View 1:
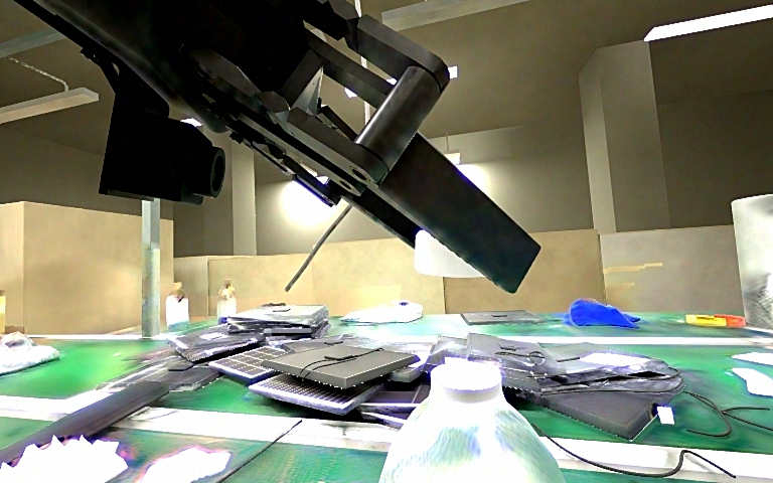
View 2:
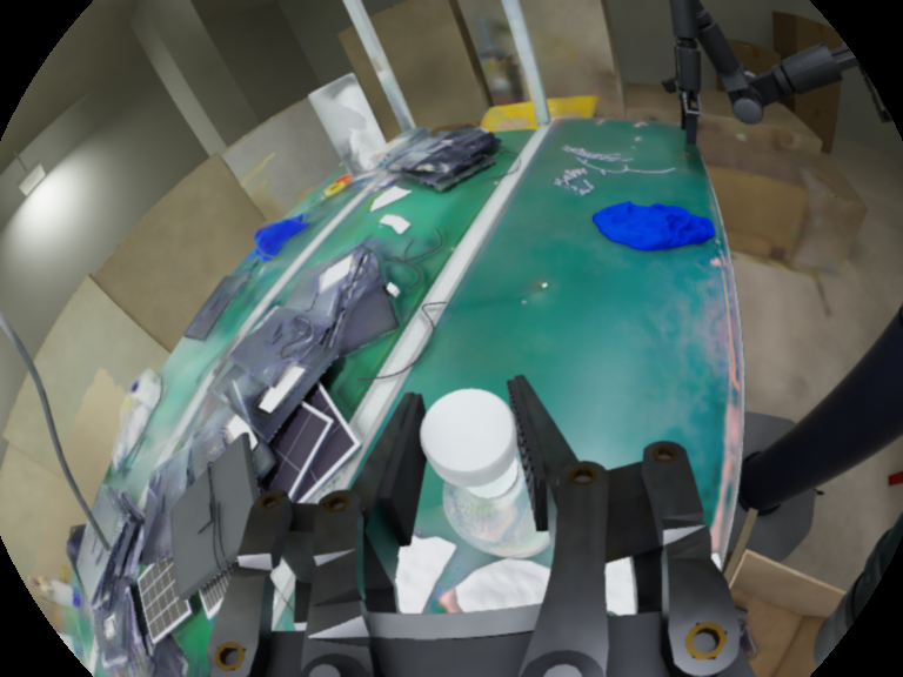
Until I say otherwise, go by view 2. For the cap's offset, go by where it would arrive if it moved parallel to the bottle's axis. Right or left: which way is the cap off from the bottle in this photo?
It's off to the right.
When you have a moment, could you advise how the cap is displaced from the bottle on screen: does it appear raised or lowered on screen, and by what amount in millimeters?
Lowered, 2.3 mm
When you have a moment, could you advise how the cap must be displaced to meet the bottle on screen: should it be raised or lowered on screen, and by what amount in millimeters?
Raised, 2.3 mm
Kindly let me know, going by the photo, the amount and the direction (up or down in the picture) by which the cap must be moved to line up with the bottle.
Up, 2.3 mm
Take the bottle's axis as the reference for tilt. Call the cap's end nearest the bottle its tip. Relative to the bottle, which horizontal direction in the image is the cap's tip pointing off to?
Left
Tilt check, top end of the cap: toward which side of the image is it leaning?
Right
